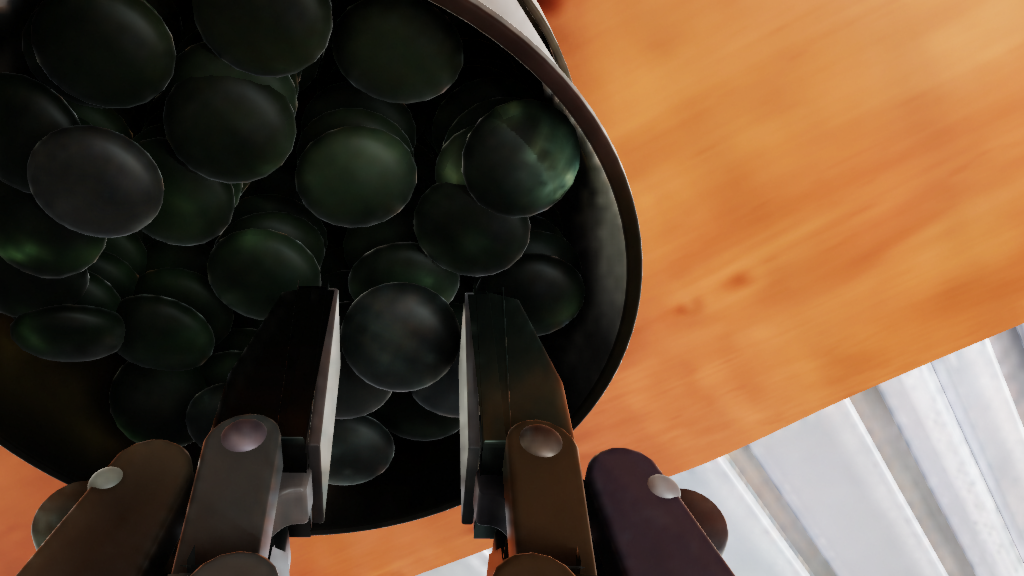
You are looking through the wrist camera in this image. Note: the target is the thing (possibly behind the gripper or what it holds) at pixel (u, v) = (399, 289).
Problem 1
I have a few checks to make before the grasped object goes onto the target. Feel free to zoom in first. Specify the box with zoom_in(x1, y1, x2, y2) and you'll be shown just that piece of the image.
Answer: zoom_in(280, 190, 490, 400)
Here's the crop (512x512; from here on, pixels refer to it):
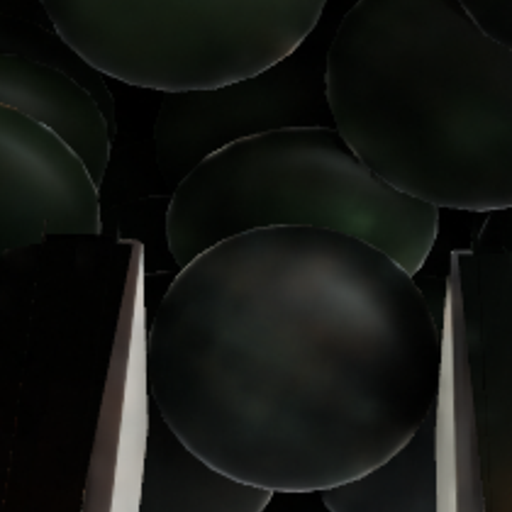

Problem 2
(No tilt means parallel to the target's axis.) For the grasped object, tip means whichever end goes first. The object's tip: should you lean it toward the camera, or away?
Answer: toward

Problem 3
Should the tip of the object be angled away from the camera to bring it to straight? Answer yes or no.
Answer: no

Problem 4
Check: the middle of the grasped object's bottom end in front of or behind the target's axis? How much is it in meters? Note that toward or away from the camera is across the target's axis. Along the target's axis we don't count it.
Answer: 0.0020 m behind

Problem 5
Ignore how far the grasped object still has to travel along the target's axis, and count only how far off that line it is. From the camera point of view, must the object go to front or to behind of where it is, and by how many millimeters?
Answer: To front, 2.0 mm

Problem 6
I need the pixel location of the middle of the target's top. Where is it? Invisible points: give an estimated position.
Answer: [290, 241]

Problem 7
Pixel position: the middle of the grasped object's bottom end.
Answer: [295, 349]

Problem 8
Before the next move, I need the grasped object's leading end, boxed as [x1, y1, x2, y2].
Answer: [150, 217, 438, 475]

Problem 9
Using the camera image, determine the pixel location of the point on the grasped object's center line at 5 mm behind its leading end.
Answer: [293, 379]

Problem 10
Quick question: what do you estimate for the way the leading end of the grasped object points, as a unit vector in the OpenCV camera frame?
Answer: [-0.07, -0.40, 0.91]

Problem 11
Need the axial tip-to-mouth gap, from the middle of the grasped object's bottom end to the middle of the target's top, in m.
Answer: 0.0098

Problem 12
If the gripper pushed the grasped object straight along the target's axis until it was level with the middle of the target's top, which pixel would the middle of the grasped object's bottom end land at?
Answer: [297, 261]
